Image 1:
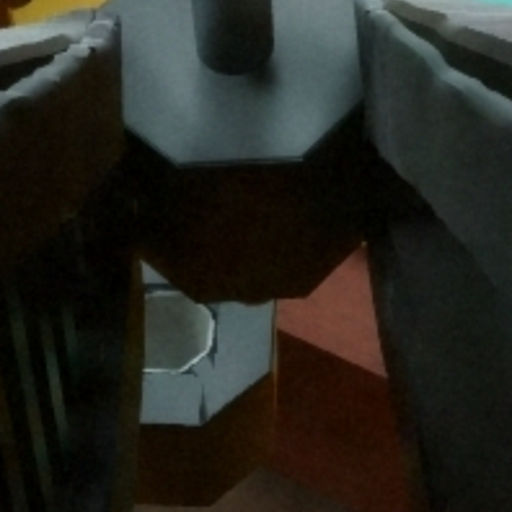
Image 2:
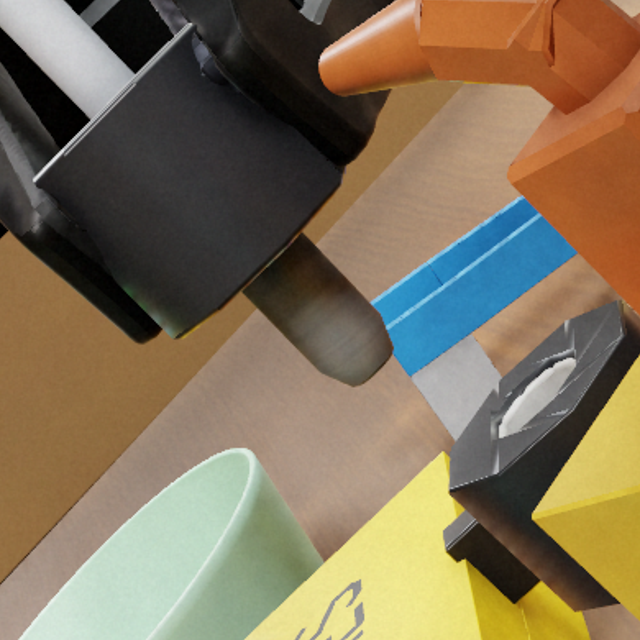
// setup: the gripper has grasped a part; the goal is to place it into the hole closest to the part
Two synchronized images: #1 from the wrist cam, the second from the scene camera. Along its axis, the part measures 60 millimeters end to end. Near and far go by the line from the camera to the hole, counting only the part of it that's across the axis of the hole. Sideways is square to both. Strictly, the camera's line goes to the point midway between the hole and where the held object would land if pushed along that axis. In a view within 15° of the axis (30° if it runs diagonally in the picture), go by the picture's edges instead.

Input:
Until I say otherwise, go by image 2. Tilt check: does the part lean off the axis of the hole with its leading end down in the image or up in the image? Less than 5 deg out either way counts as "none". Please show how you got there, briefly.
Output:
Leading end at (375, 369)
30 mm back along its center line: (113, 98)
If it were straight, that would be at (105, 108)
The difference has a component of 12.3 px up in the image
At about 12.69 px/mm, that's 12.3 / 12.69 = 1.0 mm
Its tail end leans asin(1.0 / 30) = 2° that way, so its leading end points down in the image
=> none
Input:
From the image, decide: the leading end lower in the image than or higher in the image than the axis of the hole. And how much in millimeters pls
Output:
Lower, 7.6 mm
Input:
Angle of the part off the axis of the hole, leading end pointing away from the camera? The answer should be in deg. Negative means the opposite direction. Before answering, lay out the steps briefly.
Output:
If it were straight, the part would be seen about 77° from end-on
It's seen about 81° from end-on
Its tail end leans 81 - 77 = 4° away from the camera, so its leading end points toward the camera
=> -4
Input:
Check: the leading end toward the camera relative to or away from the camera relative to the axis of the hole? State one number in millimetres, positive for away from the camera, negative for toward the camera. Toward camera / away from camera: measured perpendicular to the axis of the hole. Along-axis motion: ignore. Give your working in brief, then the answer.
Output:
Image 2: leading end at (375, 369), hole at (532, 395)
Image 1: leading end at (254, 282), hole at (165, 328)
Let g be the gap along the axis, d the offset away from image 2's camera, and s the offset downward in image 2
s ≈ 7.6 mm
In image 2 it looks 10.9 mm out along the axis: 0.96 g + 0.28 d - 0.01 s = 10.9
In image 1 it looks 2.6 mm out along the axis: 0.55 g - 0.83 d + 0.05 s = 2.6
Solving: g = 10.2 mm, d = 4.1 mm
=> 4.1
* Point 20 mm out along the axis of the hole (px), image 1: (145, 189)
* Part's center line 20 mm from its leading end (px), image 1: (242, 138)
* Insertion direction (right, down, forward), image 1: [-0.01, 0.61, 0.80]
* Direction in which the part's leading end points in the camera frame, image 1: [0.01, 0.54, 0.84]
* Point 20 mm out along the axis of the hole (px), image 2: (362, 224)
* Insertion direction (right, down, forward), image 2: [0.69, 0.63, 0.35]
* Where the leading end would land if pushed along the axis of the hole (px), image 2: (459, 451)
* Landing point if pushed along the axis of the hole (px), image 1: (257, 347)
